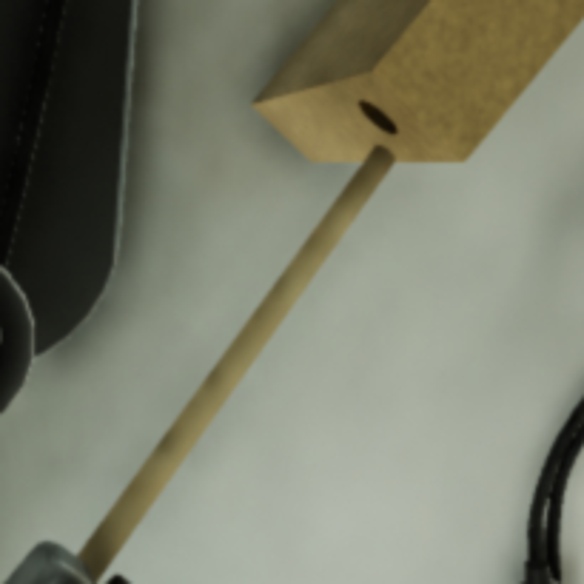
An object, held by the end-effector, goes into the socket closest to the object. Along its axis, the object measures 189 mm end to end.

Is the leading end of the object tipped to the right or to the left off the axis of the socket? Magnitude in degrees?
3° left

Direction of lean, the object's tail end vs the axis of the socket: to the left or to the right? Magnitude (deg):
3° right

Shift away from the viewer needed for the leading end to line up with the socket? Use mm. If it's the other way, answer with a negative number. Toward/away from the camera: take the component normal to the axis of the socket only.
-2.3

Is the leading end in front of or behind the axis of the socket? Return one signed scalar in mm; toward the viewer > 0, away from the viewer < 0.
-2.3

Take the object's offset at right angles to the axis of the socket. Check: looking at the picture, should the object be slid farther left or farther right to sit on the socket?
Farther left

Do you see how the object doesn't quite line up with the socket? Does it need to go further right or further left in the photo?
It needs to go further left.

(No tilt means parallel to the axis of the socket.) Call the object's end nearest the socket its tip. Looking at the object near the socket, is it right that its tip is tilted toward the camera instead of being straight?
No

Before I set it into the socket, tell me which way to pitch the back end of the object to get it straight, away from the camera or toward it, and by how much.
Away from the camera by 10°
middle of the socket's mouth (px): (378, 117)
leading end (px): (384, 154)
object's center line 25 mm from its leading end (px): (299, 273)
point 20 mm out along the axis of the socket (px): (299, 213)
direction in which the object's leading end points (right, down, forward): [0.57, -0.80, 0.19]
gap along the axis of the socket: 3.1 mm
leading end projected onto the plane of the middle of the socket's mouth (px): (397, 139)
